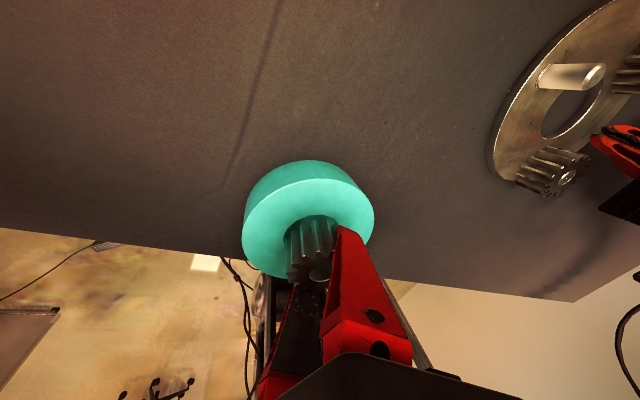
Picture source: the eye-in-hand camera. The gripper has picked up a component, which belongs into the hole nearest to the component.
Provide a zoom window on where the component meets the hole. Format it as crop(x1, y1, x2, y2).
crop(250, 190, 370, 310)
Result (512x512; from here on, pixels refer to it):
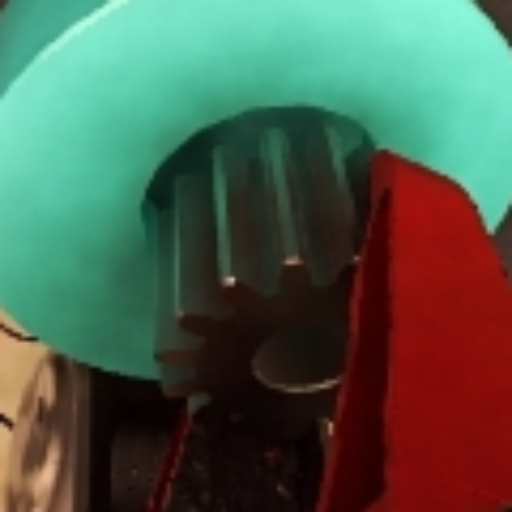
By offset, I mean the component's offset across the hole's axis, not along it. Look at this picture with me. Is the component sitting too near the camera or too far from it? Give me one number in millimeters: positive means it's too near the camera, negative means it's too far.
+2.1 mm
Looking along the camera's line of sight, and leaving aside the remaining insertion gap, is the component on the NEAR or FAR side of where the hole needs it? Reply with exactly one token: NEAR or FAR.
NEAR
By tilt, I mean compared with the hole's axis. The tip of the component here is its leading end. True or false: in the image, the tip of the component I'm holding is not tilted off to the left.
True
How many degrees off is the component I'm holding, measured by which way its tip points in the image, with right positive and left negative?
7°
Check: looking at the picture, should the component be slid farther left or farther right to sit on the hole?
Farther left
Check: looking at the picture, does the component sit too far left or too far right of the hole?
Too far right
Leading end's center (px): (287, 221)
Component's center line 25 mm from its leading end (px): (308, 356)
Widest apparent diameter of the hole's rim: 256 px
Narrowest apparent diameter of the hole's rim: 178 px
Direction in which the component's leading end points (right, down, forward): [-0.13, -0.58, 0.81]
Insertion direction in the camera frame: [-0.24, -0.55, 0.80]
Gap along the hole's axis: 6.4 mm
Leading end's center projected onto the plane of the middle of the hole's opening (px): (279, 194)
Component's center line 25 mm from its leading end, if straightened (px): (328, 350)
